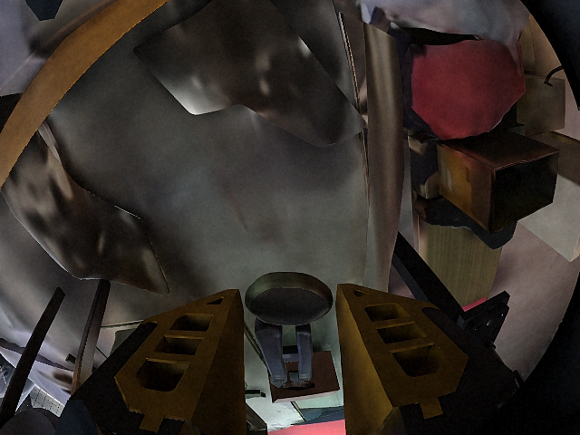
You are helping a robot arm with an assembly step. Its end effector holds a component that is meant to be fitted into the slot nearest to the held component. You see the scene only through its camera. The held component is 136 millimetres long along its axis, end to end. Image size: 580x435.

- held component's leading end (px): (288, 385)
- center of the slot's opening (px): (299, 386)
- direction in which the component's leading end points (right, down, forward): [0.04, 0.76, 0.64]
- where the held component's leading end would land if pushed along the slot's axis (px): (281, 391)
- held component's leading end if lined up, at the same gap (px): (307, 379)
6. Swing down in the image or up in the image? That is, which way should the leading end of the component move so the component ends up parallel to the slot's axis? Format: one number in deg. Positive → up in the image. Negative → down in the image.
1.1
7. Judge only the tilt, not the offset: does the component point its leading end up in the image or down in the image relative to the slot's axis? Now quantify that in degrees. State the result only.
down, 1.1 degrees
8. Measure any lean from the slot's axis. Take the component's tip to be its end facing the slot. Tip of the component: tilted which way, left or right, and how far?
15.5° to the right
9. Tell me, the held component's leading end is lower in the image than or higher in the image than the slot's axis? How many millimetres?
lower, 5.9 mm
